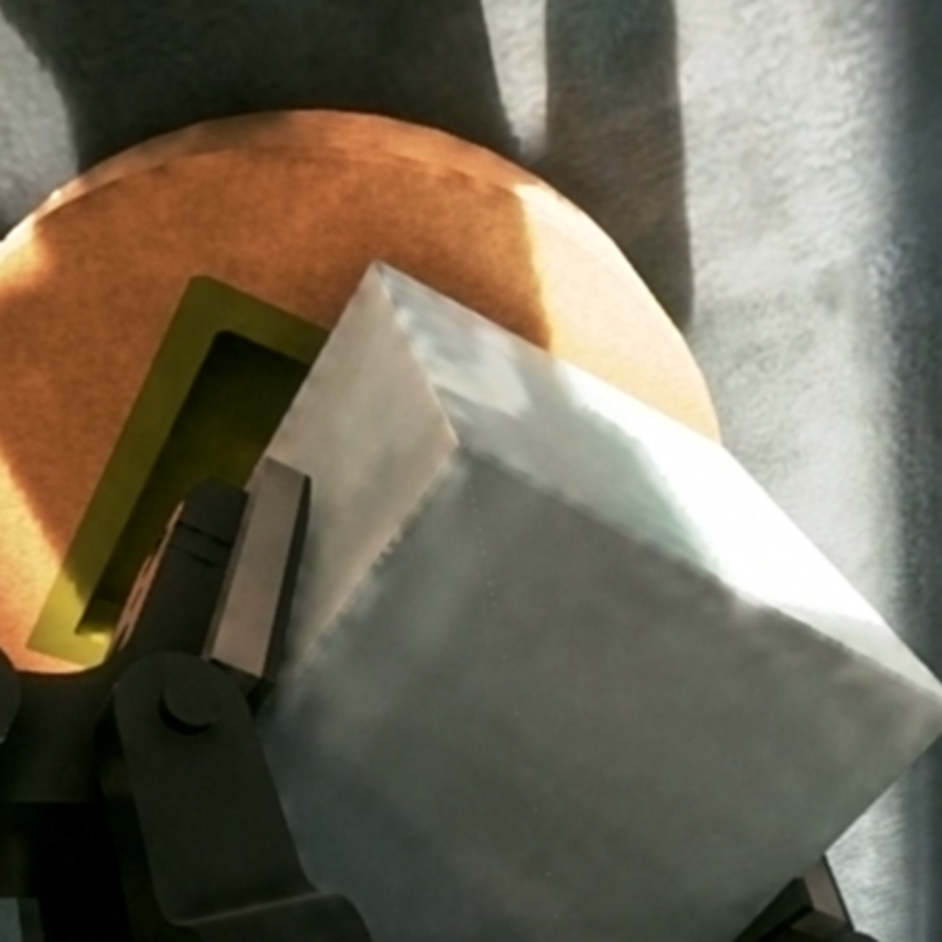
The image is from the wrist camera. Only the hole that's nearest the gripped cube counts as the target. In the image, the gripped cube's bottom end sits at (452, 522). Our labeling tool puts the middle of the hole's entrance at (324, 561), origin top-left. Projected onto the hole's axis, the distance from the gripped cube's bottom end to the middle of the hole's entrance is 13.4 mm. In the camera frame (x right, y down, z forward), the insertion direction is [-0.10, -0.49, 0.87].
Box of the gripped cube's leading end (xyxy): [183, 255, 723, 731]
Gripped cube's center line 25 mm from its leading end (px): (467, 604)
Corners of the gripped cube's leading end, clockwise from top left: (374, 255), (723, 447), (513, 731), (183, 596)
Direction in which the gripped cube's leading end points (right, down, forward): [-0.10, -0.40, 0.91]
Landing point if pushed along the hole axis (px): (446, 480)
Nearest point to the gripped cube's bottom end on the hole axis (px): (322, 606)
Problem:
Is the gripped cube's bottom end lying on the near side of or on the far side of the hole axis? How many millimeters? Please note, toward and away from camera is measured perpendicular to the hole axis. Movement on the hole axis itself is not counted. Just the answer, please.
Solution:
17.3 mm to the near side
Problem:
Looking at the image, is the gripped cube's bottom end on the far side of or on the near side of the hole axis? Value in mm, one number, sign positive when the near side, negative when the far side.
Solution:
17.3
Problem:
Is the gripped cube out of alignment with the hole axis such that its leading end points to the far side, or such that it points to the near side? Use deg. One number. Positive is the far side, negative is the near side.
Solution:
6
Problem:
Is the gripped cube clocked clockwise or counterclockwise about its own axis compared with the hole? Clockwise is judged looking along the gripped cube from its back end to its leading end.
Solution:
Clockwise
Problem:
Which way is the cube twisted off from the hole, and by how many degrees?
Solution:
Clockwise, 2°
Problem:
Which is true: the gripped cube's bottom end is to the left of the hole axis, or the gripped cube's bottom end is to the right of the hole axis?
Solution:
Right
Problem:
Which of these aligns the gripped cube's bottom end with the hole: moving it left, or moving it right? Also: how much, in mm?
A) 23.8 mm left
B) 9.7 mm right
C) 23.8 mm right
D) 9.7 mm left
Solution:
A
